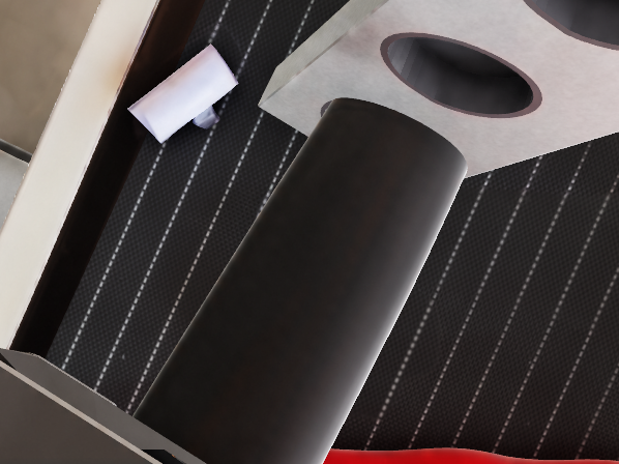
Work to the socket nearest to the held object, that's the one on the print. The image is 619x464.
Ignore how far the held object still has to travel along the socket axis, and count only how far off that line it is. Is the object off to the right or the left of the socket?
It's off to the left.
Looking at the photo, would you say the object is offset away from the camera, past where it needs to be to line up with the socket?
Yes
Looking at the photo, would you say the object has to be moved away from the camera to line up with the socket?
No
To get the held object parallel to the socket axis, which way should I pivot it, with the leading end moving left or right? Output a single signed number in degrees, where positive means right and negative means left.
-7
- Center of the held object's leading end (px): [397, 136]
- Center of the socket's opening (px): [457, 76]
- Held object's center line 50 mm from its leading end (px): [319, 278]
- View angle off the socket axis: 55°
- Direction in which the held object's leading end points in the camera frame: [0.52, -0.79, 0.33]
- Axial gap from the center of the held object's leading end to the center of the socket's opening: 26 mm
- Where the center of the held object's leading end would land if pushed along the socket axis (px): [423, 69]
